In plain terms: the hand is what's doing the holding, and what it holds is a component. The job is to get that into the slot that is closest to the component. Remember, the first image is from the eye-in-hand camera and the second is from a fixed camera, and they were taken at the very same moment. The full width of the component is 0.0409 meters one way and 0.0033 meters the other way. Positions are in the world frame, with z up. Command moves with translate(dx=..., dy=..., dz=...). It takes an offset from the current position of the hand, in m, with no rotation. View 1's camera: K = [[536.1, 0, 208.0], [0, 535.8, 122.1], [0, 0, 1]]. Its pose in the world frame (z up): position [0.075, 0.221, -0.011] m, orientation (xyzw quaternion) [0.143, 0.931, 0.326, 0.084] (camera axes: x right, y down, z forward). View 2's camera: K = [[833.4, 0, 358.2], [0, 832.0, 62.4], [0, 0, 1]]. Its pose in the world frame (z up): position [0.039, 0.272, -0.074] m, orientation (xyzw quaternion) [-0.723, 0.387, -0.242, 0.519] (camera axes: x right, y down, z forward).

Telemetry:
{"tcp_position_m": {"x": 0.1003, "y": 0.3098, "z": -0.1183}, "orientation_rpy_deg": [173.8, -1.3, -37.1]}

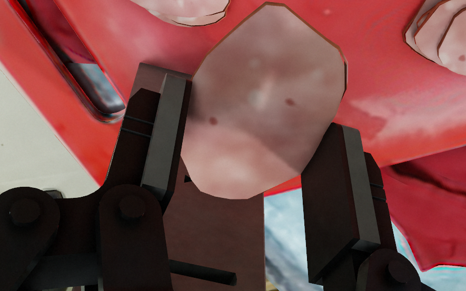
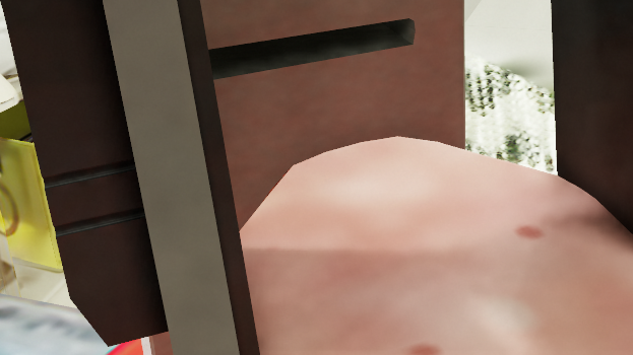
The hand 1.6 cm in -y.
translate(dx=0.0000, dy=-0.0160, dz=0.0000)
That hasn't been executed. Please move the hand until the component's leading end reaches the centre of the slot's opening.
translate(dx=0.0254, dy=0.0275, dz=0.0020)
